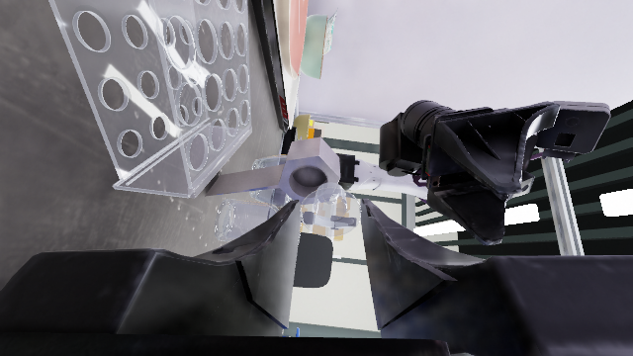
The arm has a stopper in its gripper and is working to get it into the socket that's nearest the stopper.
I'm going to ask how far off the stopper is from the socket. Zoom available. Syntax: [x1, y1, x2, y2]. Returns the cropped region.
[270, 140, 390, 260]
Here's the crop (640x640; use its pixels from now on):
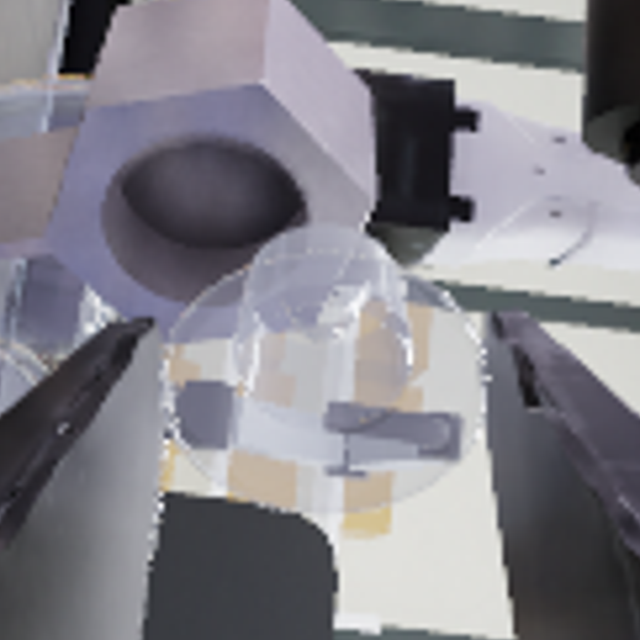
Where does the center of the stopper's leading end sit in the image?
(322, 286)
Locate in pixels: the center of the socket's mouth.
(205, 224)
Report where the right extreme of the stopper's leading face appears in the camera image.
(399, 291)
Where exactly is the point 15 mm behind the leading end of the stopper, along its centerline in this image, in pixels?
(323, 361)
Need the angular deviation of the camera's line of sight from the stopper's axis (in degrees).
37°
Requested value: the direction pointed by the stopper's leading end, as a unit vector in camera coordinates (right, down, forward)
[0.04, -0.55, 0.83]
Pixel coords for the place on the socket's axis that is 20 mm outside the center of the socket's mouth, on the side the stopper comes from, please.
(191, 318)
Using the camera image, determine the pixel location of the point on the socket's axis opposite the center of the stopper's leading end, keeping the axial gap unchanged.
(202, 247)
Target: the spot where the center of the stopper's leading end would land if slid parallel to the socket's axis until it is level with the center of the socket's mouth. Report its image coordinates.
(322, 262)
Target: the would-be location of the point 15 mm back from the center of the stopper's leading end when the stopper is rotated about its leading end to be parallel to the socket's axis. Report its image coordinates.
(322, 360)
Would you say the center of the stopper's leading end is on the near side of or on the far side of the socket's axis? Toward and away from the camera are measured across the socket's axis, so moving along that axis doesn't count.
far side
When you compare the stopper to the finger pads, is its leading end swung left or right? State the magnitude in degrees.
0°
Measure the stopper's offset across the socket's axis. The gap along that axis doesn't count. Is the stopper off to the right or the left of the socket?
It's off to the right.
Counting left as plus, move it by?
16.0 mm
